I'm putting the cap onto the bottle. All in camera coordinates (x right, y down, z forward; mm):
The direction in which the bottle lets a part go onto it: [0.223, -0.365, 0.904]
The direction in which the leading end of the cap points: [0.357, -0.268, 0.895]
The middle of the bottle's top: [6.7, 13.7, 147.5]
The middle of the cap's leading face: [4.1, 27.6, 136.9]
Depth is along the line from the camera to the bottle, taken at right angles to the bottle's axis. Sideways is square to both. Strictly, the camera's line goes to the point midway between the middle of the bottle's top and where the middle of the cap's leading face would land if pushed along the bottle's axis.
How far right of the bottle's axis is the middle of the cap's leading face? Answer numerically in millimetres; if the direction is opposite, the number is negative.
3.4

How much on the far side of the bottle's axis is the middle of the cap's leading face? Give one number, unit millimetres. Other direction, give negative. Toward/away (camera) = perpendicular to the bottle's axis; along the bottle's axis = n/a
8.3

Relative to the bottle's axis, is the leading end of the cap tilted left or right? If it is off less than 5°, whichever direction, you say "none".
right

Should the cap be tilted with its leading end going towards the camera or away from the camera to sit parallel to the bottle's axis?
towards
